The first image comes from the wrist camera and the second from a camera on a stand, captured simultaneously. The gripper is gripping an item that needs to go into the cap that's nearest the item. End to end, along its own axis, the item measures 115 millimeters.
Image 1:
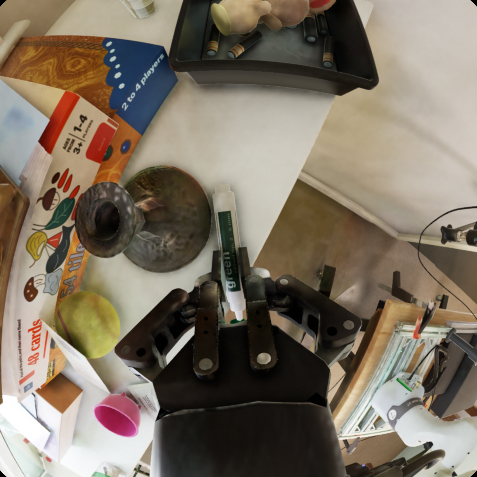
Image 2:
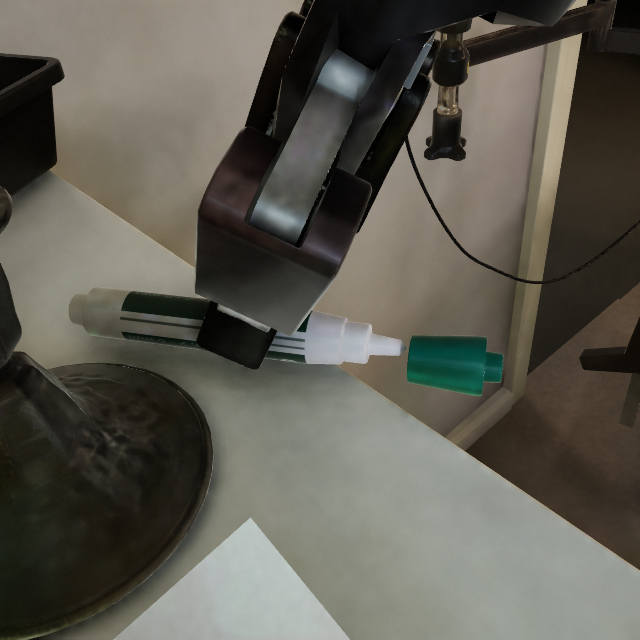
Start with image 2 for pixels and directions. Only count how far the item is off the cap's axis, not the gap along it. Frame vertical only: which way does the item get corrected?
Toward the bottom
